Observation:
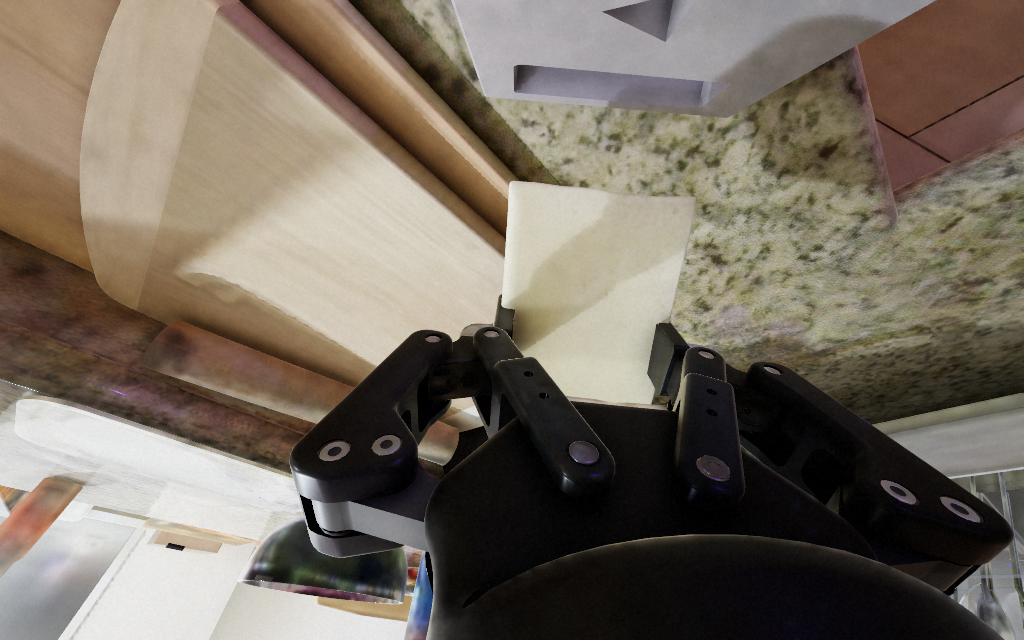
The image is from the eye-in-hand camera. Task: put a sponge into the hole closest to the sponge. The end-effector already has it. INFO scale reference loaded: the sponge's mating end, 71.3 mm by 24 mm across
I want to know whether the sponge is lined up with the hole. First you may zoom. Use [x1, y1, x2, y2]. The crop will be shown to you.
[440, 0, 940, 500]
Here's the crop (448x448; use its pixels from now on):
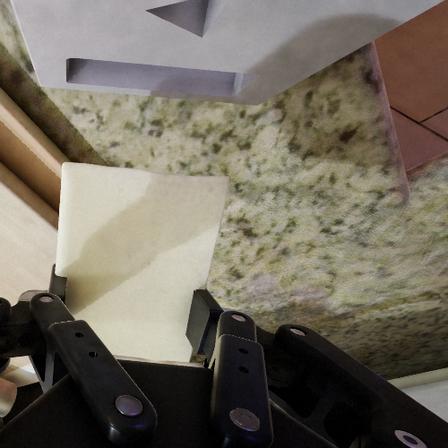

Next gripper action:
Move the sponge 5.1 mm toward the viewer. Then push it straight in.

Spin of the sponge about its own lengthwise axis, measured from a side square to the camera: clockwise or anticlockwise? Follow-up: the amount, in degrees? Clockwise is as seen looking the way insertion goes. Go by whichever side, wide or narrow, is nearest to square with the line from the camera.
Clockwise, 10°
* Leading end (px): [141, 170]
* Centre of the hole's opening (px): [155, 78]
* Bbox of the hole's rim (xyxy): [63, 57, 264, 97]
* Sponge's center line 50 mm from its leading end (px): [126, 279]
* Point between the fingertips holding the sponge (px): [121, 283]
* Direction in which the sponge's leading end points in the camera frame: [0.09, -0.96, -0.27]
